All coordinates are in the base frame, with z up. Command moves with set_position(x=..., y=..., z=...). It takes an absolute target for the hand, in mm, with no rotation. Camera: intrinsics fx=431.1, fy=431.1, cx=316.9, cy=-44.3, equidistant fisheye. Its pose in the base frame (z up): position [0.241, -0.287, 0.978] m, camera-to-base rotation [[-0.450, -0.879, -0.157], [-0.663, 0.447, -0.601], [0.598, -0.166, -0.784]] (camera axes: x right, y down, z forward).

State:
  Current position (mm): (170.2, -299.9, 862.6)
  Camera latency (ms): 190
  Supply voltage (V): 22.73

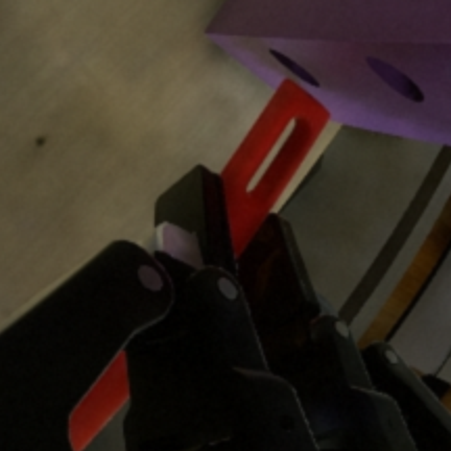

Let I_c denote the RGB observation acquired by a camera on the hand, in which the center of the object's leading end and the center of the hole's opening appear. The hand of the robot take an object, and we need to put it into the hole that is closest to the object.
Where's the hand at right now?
(170.2, -299.9, 862.6)

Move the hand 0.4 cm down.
set_position(x=170.2, y=-299.9, z=858.6)
